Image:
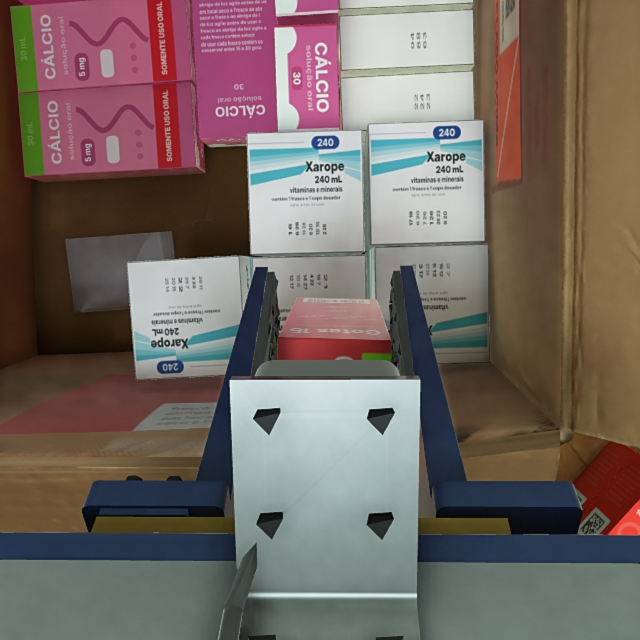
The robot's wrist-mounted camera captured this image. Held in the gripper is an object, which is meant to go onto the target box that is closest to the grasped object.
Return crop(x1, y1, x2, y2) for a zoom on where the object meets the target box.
crop(200, 140, 520, 460)
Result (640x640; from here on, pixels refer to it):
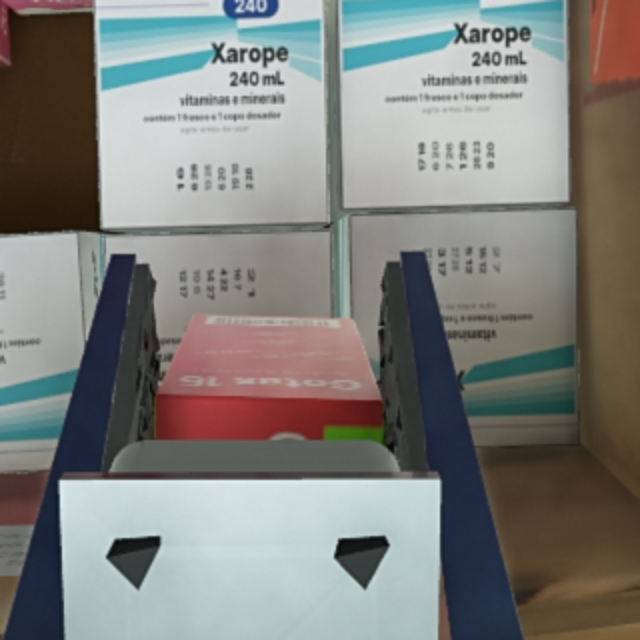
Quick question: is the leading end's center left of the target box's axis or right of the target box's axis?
Right
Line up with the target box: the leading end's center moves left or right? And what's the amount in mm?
14.2 mm left
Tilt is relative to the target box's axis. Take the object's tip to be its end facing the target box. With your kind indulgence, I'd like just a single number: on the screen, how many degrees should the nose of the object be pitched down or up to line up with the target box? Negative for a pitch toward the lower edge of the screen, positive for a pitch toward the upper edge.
-5°
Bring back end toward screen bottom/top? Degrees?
Toward screen top, 5°
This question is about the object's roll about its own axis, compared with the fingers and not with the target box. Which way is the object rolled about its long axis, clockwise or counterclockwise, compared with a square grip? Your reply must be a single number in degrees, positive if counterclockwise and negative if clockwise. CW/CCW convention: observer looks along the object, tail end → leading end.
-2
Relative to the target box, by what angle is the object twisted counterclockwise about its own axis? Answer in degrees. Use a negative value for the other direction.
-3
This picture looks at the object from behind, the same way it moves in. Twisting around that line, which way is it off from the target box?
Clockwise.
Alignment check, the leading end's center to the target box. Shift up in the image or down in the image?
Up
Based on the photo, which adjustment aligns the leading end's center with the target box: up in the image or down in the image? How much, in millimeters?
6.0 mm up
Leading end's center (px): (270, 410)
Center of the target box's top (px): (220, 352)
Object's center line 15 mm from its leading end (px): (270, 425)
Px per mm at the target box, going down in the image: 3.7
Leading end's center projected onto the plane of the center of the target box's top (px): (273, 374)
